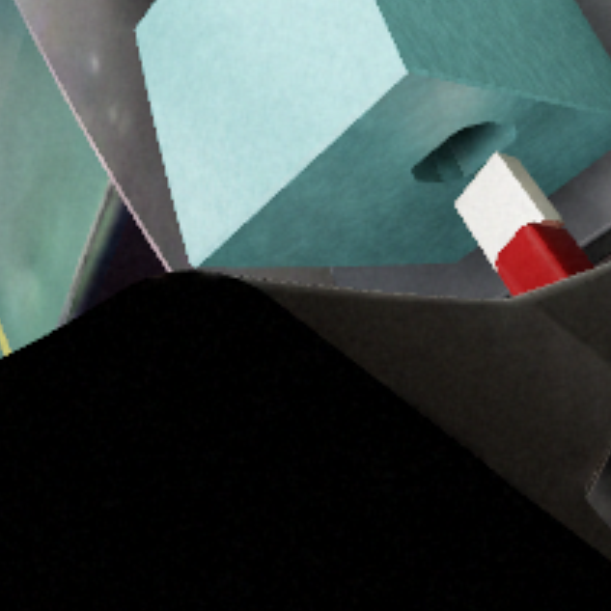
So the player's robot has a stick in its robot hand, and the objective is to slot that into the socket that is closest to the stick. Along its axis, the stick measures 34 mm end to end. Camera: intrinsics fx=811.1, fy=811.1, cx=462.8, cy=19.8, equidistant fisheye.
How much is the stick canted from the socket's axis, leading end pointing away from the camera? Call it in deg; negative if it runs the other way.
16
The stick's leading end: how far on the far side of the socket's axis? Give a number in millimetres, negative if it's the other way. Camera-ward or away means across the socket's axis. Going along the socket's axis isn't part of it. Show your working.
Leading end at (485, 180), socket at (464, 153)
Gap along the axis ≈ 4.2 mm
Pushed straight in, it lands at (470, 149)
Its miss has a component of 1.9 px closer to the camera
Scale that way ≈ 3.51 px/mm
Offset = 1.9 / 3.51 = 0.5 mm
Answer: -0.5
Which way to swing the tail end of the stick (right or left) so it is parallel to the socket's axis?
left
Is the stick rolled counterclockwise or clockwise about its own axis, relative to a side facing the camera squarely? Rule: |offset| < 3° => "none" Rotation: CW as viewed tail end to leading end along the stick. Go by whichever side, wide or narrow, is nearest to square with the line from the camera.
counterclockwise
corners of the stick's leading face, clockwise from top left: (495, 150), (517, 157), (475, 209), (452, 204)
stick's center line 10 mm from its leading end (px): (529, 245)
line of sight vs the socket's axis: 67°
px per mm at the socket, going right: 8.9
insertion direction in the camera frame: [-0.39, -0.76, 0.52]
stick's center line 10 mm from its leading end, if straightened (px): (523, 260)
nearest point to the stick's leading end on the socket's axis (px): (479, 185)
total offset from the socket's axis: 1.0 mm
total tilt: 18°
